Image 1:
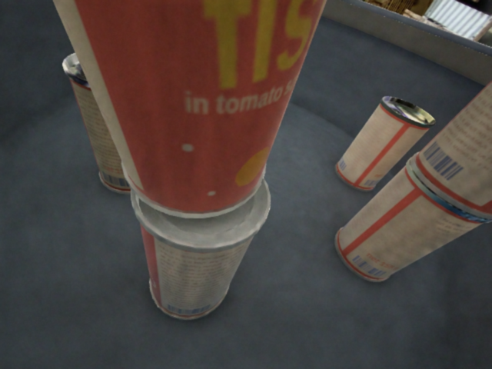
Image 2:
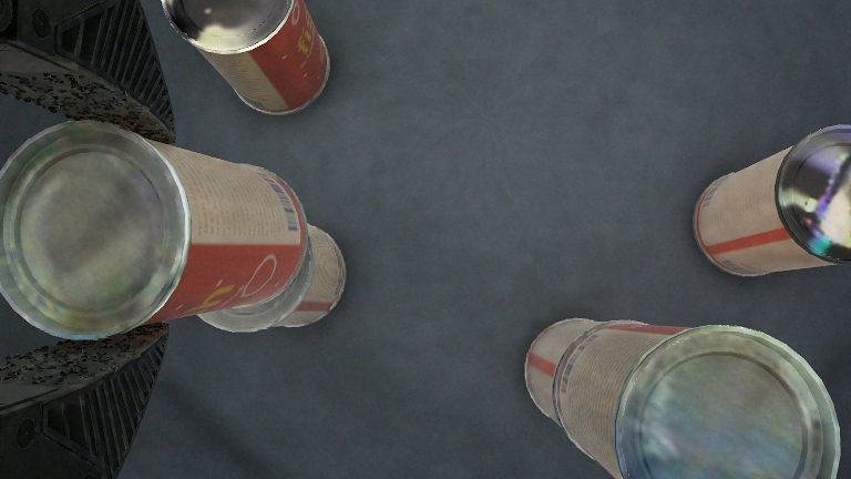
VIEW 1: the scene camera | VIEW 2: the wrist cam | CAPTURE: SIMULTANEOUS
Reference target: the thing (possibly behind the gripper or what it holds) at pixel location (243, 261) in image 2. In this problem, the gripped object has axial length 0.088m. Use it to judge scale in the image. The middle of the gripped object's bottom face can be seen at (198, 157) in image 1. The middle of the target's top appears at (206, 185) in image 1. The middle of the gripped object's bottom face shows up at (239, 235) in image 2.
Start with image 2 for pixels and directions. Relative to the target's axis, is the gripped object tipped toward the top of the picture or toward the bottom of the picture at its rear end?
down

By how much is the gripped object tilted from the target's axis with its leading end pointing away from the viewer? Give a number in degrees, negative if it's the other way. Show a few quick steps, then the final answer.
Leading end at (239, 235)
50 mm back along its center line: (166, 233)
If it were straight, that would be at (189, 217)
The difference has a component of 17.0 px away from the viewer
At about 3.46 px/mm, that's 17.0 / 3.46 = 4.9 mm
Its rear end leans asin(4.9 / 50) = 6° that way, so its leading end points toward the viewer
Final answer: -6
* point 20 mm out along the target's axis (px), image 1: (213, 142)
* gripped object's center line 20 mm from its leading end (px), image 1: (198, 113)
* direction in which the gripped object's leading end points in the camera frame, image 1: [-0.17, 0.57, 0.80]
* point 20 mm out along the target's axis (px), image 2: (227, 257)
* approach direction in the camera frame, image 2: [0.02, 0.10, 0.99]
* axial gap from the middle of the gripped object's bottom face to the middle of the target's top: 6.6 mm
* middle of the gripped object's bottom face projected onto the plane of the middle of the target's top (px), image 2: (244, 237)
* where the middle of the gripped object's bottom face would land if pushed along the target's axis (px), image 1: (197, 170)
